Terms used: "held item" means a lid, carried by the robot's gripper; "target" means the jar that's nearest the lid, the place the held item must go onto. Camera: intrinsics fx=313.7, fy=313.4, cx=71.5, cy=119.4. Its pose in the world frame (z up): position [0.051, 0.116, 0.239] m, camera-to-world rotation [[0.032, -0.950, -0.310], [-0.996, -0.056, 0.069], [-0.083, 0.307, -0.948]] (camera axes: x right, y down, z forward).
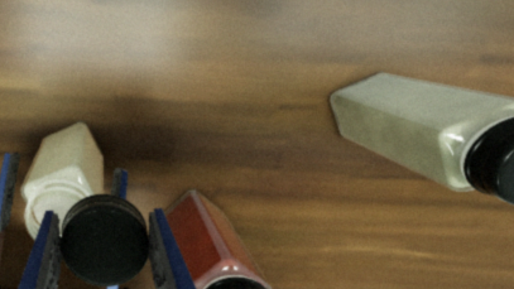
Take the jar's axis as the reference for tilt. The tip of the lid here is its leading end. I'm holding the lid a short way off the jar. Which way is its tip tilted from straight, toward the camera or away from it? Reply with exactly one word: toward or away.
away
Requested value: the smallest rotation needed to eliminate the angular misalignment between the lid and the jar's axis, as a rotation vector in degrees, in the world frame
[0, -7, 0]
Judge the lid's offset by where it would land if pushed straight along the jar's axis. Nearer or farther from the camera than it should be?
nearer
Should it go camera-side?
No.
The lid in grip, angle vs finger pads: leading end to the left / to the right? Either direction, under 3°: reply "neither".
neither
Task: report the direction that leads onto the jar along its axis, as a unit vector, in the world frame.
[0.00, 0.00, -1.00]
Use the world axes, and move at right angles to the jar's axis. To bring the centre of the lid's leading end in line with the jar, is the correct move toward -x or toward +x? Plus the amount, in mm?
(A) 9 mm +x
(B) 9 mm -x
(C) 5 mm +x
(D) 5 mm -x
D
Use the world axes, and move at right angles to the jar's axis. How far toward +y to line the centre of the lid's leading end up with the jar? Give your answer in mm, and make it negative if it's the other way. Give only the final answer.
24
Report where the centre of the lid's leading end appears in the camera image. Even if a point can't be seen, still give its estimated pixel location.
[103, 233]
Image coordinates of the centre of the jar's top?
[58, 223]
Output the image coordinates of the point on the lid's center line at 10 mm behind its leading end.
[104, 245]
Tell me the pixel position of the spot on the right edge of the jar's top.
[92, 227]
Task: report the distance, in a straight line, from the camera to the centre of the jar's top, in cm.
17.4 cm
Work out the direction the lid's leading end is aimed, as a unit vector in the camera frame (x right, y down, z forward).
[0.08, -0.19, 0.98]
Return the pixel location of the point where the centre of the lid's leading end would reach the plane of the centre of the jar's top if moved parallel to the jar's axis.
[103, 220]
